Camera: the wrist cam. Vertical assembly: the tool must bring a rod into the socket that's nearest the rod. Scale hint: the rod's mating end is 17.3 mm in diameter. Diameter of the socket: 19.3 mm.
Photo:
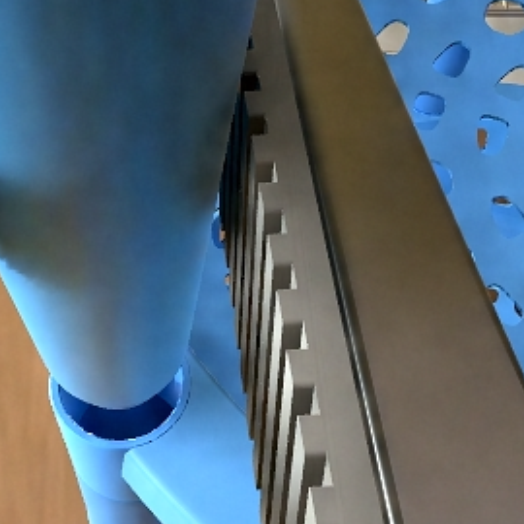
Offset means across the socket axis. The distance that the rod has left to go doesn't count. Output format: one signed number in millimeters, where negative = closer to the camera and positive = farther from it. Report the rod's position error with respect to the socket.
2.3
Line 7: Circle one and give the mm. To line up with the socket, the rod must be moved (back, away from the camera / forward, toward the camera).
Forward, toward the camera, 2.3 mm
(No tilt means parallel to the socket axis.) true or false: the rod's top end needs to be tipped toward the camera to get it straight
false
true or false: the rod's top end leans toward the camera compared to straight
true
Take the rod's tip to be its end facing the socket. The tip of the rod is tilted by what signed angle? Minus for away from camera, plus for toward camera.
-14°
